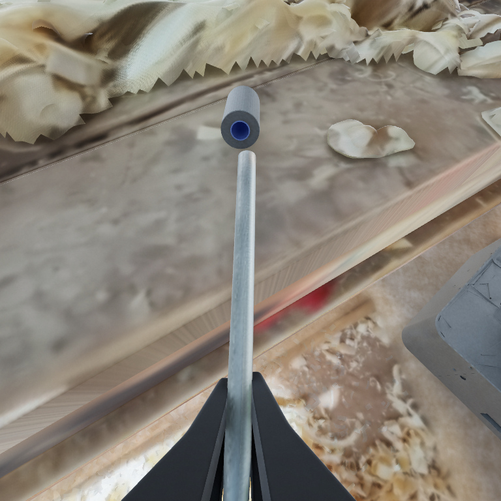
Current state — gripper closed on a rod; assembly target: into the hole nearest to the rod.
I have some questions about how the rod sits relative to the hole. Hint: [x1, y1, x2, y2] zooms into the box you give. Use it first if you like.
[170, 120, 290, 240]
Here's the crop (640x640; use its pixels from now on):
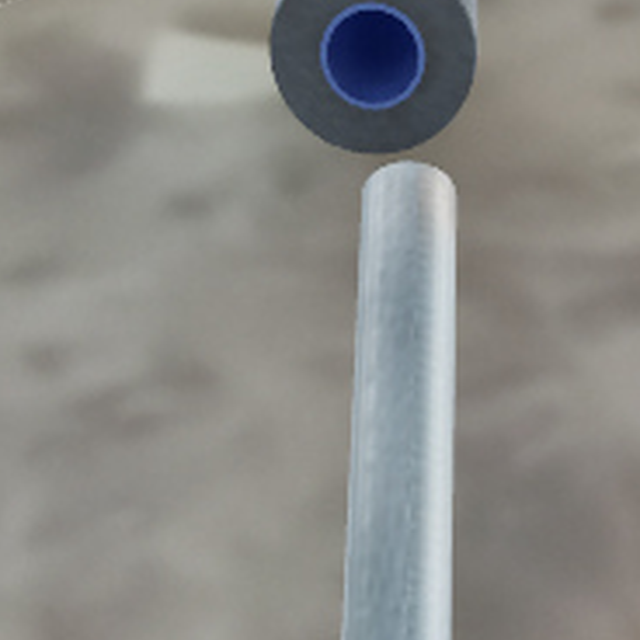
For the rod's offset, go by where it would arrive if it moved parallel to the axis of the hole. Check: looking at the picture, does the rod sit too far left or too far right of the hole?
Too far right
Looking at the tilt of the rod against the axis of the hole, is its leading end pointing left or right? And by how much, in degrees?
Left, 2.0°
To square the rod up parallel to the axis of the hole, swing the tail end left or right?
Left
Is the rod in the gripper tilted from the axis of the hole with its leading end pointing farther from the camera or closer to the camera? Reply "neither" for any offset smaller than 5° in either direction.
Closer
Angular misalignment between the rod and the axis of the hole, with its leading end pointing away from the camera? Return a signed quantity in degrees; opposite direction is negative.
-18.7
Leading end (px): [409, 189]
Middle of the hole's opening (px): [372, 57]
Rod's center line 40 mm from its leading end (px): [396, 578]
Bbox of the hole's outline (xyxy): [326, 9, 418, 103]
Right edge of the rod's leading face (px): [456, 193]
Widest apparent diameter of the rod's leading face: 94 px
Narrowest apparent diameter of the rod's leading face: 69 px
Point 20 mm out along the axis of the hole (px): [362, 147]
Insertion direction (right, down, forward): [0.02, -0.71, 0.71]
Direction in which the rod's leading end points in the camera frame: [0.02, -0.90, 0.44]
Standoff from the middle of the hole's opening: 27.9 mm
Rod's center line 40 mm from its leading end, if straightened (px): [392, 459]
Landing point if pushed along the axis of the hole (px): [418, 58]
